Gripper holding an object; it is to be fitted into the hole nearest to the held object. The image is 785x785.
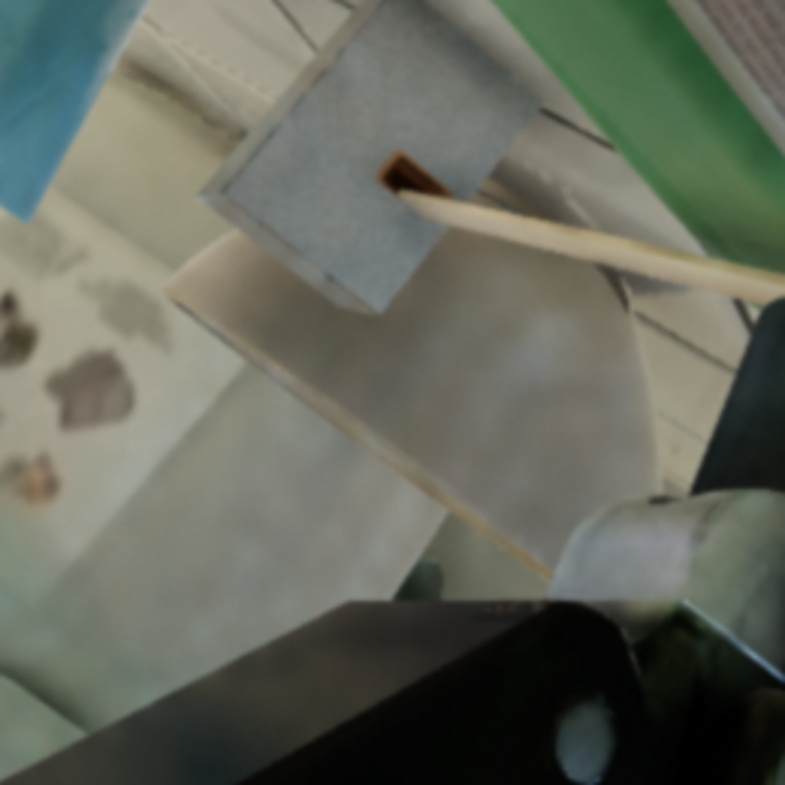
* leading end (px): [413, 203]
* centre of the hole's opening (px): [414, 186]
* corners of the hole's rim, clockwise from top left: [400, 154], [448, 192], [428, 218], [380, 179]
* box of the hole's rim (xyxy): [380, 154, 448, 218]
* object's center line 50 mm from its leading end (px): [550, 237]
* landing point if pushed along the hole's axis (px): [412, 203]
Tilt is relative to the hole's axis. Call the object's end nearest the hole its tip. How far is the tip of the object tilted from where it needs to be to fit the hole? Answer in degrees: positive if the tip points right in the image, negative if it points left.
-8°
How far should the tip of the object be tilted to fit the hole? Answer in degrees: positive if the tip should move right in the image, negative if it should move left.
+8°
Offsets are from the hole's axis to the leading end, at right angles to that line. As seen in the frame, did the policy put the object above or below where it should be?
Below
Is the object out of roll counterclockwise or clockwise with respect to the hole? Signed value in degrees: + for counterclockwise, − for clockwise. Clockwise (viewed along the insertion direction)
0
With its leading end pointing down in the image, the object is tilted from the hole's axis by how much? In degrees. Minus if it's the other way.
-6
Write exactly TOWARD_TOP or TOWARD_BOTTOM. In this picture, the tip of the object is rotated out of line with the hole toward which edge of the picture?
TOWARD_TOP
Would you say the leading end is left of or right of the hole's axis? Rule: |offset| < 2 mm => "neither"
neither
